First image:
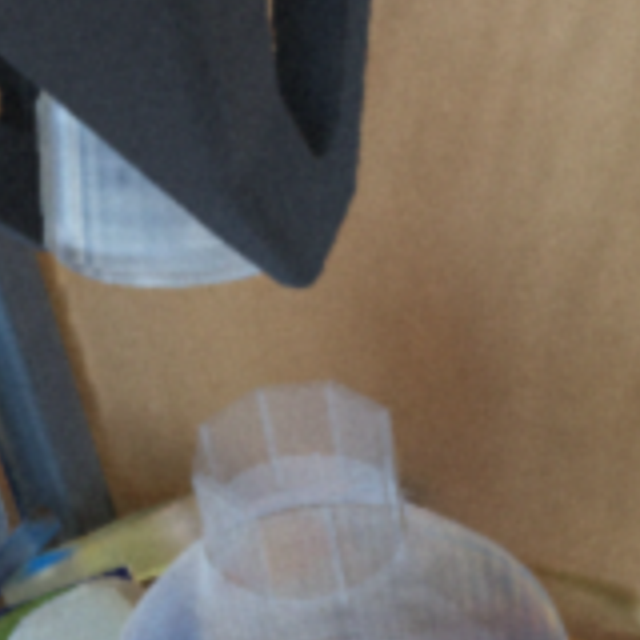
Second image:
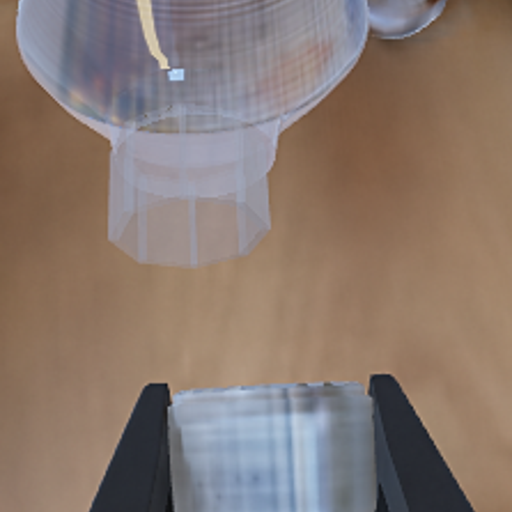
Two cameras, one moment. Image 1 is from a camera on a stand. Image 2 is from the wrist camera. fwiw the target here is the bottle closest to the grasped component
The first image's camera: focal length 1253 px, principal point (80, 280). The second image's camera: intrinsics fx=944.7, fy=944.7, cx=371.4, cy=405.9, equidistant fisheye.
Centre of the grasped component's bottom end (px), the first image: (178, 251)
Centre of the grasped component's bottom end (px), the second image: (268, 386)
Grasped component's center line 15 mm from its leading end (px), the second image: (274, 492)
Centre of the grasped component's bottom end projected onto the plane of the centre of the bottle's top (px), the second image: (258, 234)
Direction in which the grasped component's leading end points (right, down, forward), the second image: [-0.05, -1.00, 0.00]
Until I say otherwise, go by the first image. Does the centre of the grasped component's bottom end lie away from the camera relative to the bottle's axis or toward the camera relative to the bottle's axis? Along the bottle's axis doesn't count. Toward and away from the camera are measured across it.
Away
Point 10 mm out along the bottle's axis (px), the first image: (276, 373)
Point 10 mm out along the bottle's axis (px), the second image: (191, 295)
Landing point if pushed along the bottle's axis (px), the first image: (218, 419)
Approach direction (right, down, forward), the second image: [-0.10, -0.95, 0.28]
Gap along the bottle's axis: 24.0 mm
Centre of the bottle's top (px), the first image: (290, 442)
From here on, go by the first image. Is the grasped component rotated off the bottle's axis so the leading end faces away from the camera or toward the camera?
Toward
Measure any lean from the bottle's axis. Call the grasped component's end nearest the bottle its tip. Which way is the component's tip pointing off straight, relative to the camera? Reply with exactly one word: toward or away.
toward
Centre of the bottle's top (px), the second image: (189, 234)
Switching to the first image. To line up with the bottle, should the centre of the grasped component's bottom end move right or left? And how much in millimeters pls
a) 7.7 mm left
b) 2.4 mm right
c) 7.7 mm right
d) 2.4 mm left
c
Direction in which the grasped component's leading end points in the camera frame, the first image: [0.07, 0.95, 0.31]
